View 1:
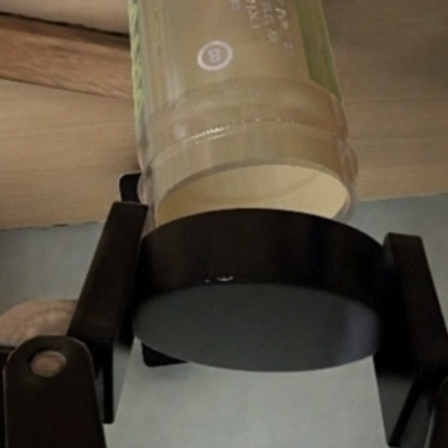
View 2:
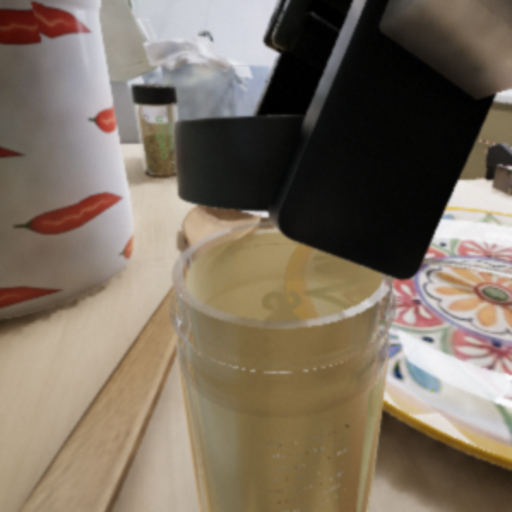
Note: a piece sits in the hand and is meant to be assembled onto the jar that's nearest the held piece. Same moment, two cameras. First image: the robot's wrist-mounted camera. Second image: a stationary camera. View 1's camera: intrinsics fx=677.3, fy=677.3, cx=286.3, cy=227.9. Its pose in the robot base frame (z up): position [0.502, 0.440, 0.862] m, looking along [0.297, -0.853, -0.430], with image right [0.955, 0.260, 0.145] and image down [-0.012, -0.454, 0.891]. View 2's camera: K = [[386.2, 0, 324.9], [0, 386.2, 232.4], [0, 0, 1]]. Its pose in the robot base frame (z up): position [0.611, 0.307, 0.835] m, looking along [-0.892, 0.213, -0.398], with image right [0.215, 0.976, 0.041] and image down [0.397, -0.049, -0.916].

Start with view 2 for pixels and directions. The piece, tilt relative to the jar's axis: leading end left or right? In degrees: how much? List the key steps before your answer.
Leading end at [311, 190]
10 mm back along its center line: [311, 139]
If it were straight, that would be at [313, 140]
The difference has a component of 1.6 px left
At about 5.18 px/mm, that's 1.6 / 5.18 = 0.3 mm
Its rear end leans asin(0.3 / 10) = 2° that way, so its leading end points right
So: Right, 2°
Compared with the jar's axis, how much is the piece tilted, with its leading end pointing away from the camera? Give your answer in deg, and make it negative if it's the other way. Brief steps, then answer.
If it were straight, the piece would be seen about 73° from end-on
It's seen about 83° from end-on
Its rear end leans 83 - 73 = 10° away from the camera, so its leading end points toward the camera
So: -10
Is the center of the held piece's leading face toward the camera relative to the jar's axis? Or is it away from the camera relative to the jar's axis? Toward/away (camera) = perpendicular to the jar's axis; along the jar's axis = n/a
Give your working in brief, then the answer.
View 2: leading end at [311, 190], jar at [286, 261]
View 1: leading end at [263, 271], jar at [254, 216]
Let g be the gap along the axis, d the offset away from view 2's camera, and s the offset to the right in view 2
s ≈ 5.1 mm
In view 2 it looks 14.1 mm out along the axis: 0.88 g + 0.47 d - 0.02 s = 14.1
In view 1 it looks 0.4 mm across the axis (right is positive): -0.9 d + 0.43 s = 0.4
Solving: g = 15.1 mm, d = 2.0 mm
So: Away
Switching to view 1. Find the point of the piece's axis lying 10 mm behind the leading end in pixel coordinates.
[261, 319]
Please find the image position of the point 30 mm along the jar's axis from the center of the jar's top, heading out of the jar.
[273, 353]
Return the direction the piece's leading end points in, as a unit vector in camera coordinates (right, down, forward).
[0.03, -0.88, 0.47]
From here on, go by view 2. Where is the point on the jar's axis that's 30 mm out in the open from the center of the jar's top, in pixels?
[286, 113]
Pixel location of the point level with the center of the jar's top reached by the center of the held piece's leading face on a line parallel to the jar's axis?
[309, 257]
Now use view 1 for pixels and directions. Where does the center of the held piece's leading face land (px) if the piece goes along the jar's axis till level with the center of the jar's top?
[254, 204]
